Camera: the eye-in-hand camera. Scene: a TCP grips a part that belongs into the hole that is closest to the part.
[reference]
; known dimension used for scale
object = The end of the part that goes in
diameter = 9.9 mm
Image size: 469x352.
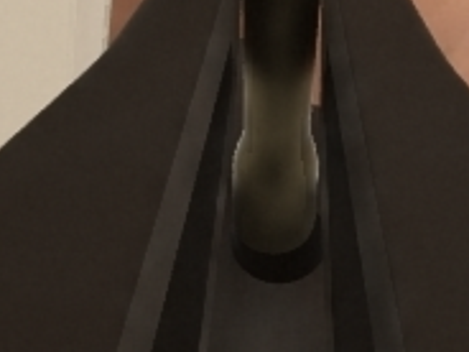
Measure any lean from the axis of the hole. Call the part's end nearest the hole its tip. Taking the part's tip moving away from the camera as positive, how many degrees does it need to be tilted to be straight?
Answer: 7.0°
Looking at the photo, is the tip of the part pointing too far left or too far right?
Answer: It's pointing too far right.
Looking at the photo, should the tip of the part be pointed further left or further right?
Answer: It should be pointed further left.
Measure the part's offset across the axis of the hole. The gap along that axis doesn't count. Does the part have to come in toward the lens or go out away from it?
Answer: out
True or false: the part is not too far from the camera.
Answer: True
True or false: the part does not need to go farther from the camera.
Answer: False
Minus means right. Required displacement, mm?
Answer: -0.7 mm
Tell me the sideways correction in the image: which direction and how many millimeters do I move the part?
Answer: Right, 0.7 mm
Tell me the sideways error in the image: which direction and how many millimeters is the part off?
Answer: Left, 0.7 mm
